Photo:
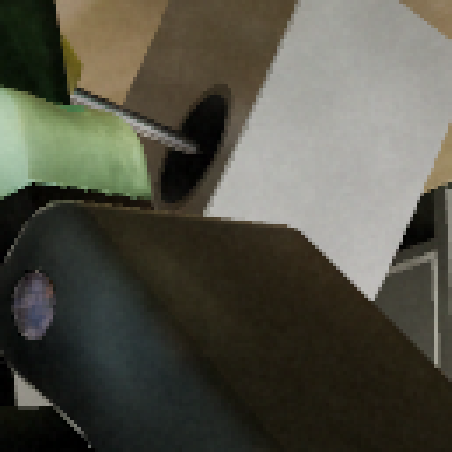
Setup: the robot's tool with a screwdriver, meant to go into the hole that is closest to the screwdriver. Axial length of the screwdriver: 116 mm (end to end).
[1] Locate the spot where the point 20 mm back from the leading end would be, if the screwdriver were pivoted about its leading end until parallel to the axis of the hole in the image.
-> (105, 102)
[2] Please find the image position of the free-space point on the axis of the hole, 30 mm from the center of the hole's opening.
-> (43, 72)
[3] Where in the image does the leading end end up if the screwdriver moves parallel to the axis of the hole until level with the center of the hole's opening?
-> (203, 151)
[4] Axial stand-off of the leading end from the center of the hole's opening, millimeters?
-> 0.1 mm
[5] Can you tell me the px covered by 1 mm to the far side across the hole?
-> 4.1
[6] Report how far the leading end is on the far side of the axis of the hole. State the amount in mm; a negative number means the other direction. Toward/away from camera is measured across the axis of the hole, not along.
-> -2.6
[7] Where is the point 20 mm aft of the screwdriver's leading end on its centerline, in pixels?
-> (106, 109)
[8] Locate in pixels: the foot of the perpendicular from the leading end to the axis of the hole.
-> (192, 148)
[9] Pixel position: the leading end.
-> (202, 151)
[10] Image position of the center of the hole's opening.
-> (193, 148)
